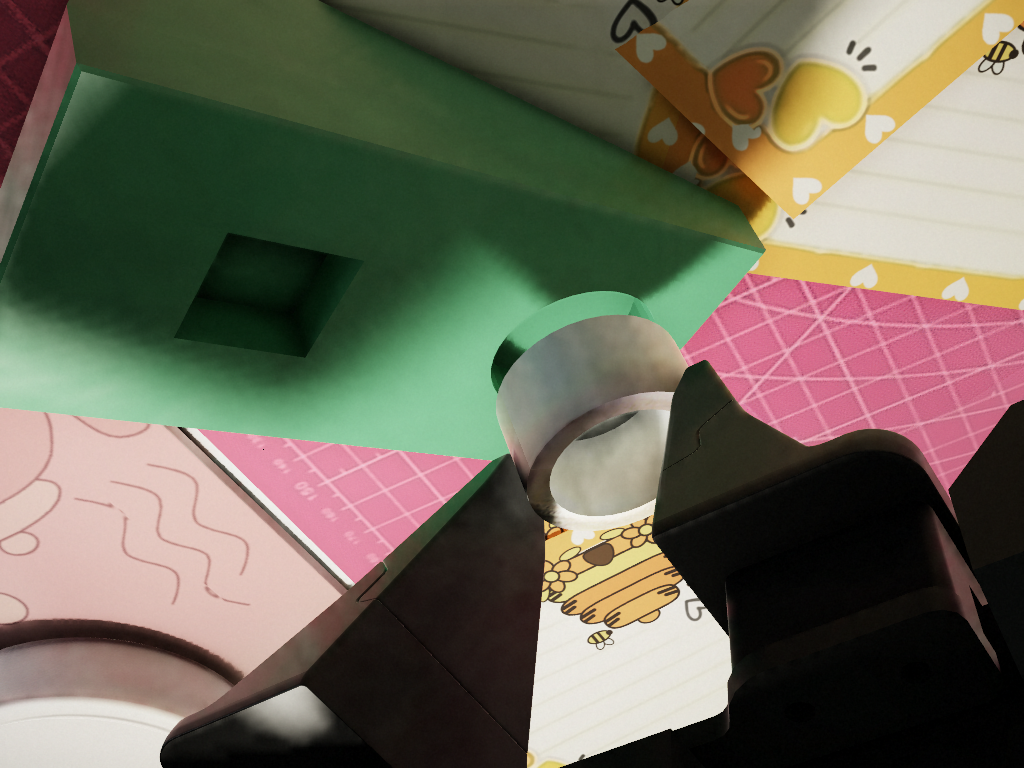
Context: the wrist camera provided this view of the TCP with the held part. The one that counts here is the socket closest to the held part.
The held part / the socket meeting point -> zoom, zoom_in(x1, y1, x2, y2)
zoom_in(260, 10, 800, 550)
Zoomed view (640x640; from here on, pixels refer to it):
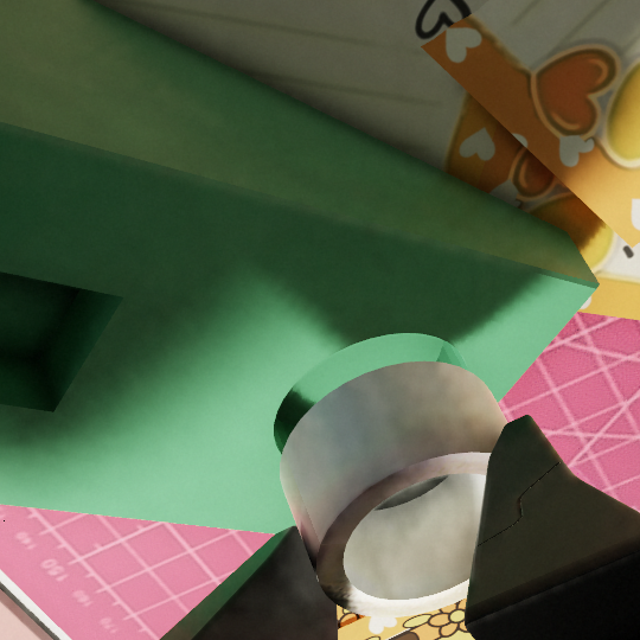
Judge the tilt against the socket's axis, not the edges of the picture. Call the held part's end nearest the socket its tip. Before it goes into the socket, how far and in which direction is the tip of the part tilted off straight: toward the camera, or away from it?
5° away from the camera
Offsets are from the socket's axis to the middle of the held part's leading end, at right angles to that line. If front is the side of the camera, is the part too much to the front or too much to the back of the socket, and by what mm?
Too much to the front, 19 mm.
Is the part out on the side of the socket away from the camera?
No
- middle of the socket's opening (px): [372, 407]
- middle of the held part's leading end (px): [389, 447]
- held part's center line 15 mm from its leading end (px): [423, 520]
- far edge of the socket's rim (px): [396, 459]
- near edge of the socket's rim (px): [344, 347]
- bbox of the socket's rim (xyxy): [273, 333, 468, 474]
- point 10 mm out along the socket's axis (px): [392, 450]
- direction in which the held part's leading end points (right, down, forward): [-0.28, -0.69, 0.66]
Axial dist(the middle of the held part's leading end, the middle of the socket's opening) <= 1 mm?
no
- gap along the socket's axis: 23 mm
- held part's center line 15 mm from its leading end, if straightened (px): [425, 525]
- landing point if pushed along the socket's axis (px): [341, 342]
